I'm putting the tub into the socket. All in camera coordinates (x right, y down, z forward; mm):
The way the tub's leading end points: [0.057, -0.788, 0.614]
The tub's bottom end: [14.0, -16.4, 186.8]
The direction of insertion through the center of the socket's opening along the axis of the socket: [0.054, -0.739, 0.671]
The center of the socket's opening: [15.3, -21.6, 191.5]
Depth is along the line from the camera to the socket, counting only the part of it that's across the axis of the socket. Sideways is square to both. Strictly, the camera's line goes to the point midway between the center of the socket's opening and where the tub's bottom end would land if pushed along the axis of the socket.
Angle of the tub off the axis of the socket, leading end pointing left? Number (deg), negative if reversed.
0

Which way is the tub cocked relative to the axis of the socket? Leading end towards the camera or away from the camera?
towards

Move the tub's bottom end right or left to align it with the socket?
right
